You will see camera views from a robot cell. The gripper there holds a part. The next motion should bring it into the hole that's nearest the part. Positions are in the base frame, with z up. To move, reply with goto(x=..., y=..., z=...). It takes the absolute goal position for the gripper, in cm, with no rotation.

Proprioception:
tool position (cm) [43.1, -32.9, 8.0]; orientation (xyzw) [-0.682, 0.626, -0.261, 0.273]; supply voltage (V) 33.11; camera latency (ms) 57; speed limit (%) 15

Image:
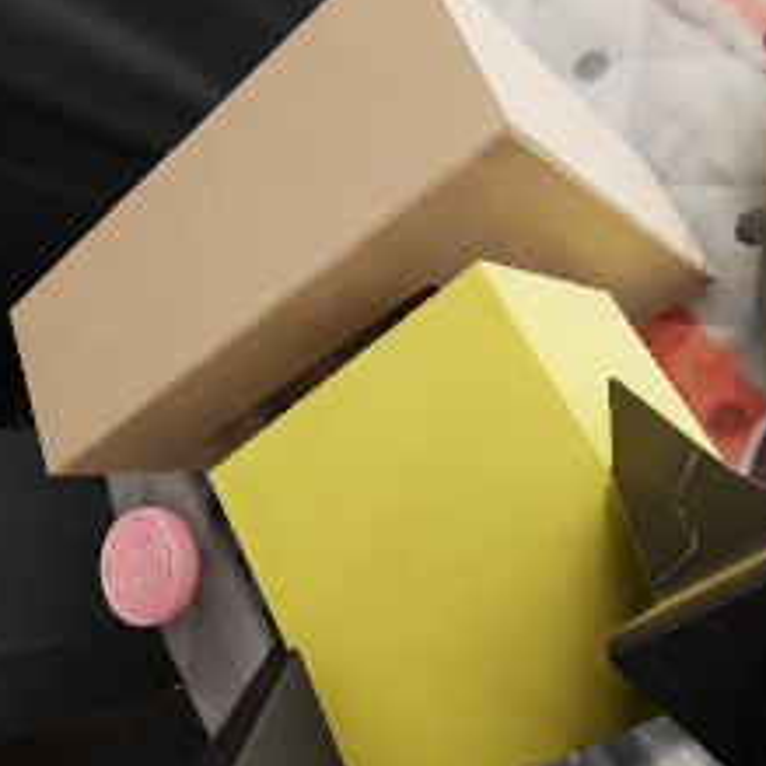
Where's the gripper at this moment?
[43.1, -32.9, 8.0]

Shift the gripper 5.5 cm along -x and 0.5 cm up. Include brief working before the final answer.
Now at [43.1, -32.9, 8.0]
Move by [-5.5, 0.0, 0.5]
x: 43.1 - 5.5 = 37.6
y: -32.9 + 0.0 = -32.9
z: 8.0 + 0.5 = 8.5
=> goto(x=37.6, y=-32.9, z=8.5)
